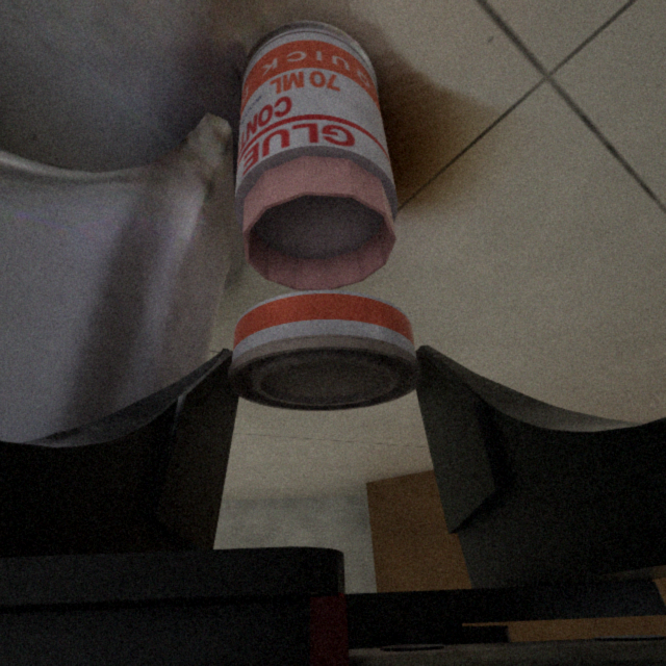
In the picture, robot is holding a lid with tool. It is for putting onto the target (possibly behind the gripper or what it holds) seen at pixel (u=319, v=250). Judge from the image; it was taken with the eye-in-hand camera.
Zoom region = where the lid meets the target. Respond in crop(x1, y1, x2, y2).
crop(150, 90, 500, 440)
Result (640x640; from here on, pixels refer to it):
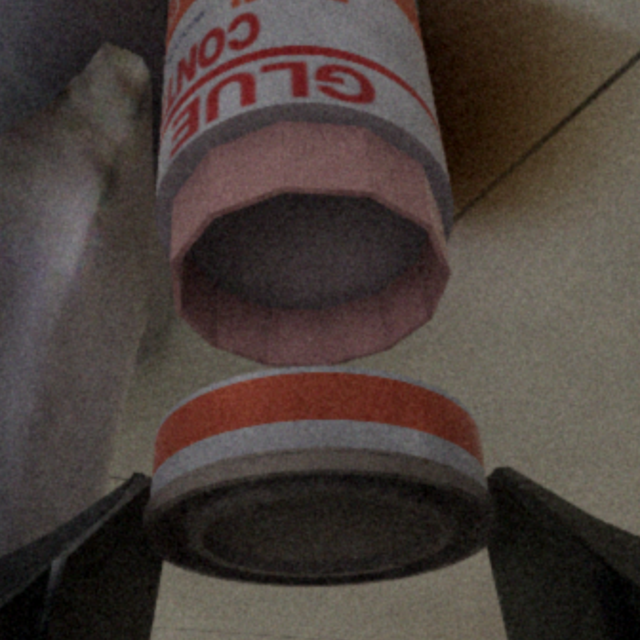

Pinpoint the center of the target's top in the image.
[311, 292]

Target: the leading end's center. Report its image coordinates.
[319, 451]

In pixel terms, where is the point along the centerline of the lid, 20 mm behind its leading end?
[322, 541]

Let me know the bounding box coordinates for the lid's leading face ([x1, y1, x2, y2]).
[156, 365, 480, 509]

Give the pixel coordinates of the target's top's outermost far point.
[315, 368]

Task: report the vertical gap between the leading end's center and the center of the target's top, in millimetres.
34 mm

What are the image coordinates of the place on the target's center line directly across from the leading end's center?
[319, 426]

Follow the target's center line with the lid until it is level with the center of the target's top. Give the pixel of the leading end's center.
[311, 324]

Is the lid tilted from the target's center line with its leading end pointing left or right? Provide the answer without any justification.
right

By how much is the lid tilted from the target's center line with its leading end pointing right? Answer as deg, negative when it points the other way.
2

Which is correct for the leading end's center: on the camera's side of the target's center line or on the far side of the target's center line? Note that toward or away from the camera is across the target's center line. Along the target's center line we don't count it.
far side
